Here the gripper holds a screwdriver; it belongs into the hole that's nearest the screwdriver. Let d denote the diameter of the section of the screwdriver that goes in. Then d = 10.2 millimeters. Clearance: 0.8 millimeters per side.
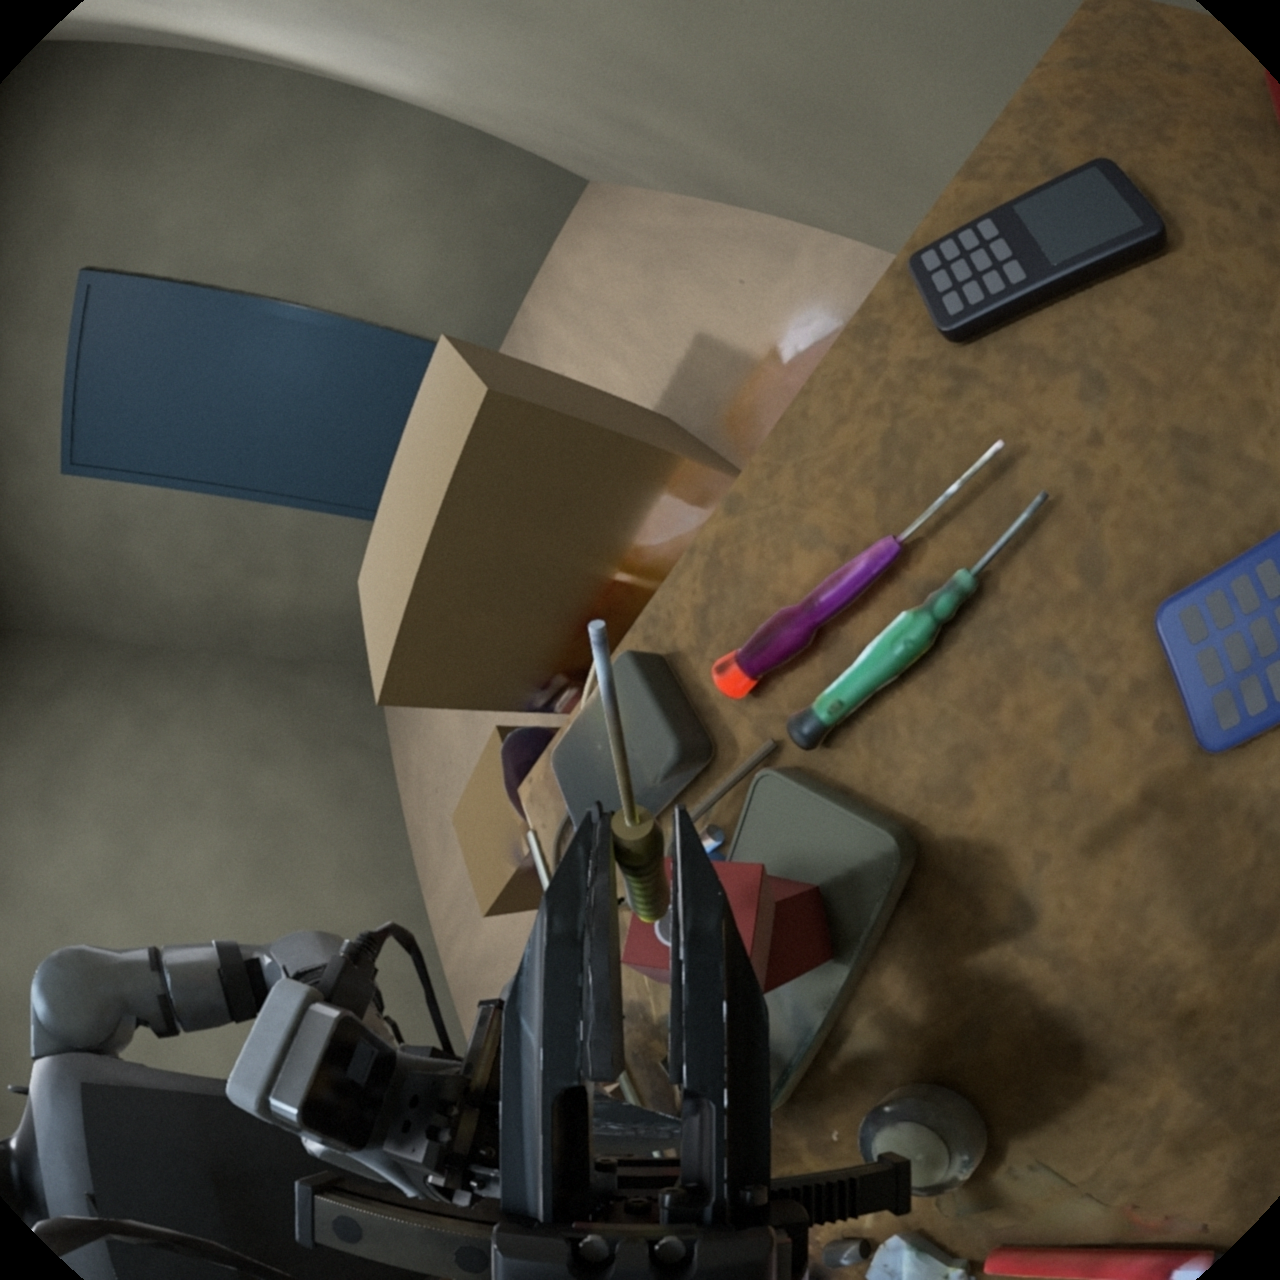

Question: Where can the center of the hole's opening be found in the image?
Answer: (677, 924)
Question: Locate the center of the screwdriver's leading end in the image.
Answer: (652, 907)
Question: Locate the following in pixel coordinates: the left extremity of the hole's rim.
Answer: (657, 926)
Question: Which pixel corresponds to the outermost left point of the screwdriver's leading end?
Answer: (634, 907)
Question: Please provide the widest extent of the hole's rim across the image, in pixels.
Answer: 40 px
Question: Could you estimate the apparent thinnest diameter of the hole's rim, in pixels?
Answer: 37 px
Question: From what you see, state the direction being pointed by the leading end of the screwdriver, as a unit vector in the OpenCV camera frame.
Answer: [0.11, 0.77, 0.63]
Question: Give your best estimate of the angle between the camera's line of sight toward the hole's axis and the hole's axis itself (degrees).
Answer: 19°
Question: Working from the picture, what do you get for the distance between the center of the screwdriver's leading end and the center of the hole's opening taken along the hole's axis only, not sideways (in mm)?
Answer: 31 mm
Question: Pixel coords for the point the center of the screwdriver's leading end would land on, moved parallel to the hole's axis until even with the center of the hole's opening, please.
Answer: (680, 934)
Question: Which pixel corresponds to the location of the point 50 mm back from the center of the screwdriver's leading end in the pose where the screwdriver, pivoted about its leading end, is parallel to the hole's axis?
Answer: (576, 831)
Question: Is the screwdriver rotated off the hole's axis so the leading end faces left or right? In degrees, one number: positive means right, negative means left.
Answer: -10
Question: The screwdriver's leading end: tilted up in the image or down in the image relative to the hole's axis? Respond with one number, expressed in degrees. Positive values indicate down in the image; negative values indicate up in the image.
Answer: 8
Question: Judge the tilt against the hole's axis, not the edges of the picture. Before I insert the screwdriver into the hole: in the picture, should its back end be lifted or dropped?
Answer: Dropped
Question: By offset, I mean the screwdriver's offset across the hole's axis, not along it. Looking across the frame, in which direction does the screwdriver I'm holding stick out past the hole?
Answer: To the right.
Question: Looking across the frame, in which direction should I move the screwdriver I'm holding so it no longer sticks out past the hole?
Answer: To the left.
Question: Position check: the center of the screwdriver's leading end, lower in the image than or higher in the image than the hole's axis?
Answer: lower
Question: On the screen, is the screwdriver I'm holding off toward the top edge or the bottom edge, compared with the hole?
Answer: bottom
